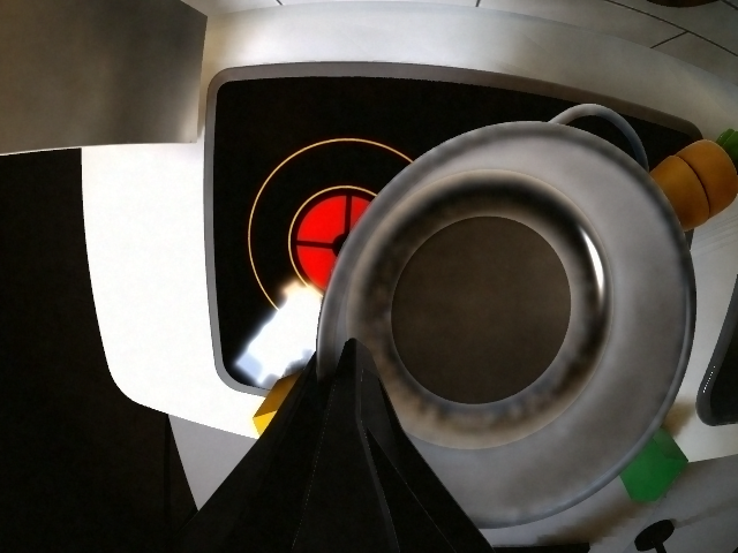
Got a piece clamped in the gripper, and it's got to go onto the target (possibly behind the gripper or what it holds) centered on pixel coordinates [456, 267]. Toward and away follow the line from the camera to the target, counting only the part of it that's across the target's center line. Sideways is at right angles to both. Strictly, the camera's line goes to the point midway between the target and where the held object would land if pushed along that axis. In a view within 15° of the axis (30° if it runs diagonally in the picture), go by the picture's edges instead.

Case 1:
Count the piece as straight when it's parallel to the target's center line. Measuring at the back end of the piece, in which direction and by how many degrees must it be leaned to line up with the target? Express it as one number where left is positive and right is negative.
+13°

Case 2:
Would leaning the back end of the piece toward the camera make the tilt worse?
Yes

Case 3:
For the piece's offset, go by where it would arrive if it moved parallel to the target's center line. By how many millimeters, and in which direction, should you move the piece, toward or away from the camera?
10.4 mm toward the camera

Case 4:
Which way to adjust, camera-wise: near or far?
Near.

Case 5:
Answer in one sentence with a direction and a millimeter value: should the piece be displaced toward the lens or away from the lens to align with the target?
It should be displaced 10.4 mm toward the lens.

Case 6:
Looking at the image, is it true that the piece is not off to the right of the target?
No
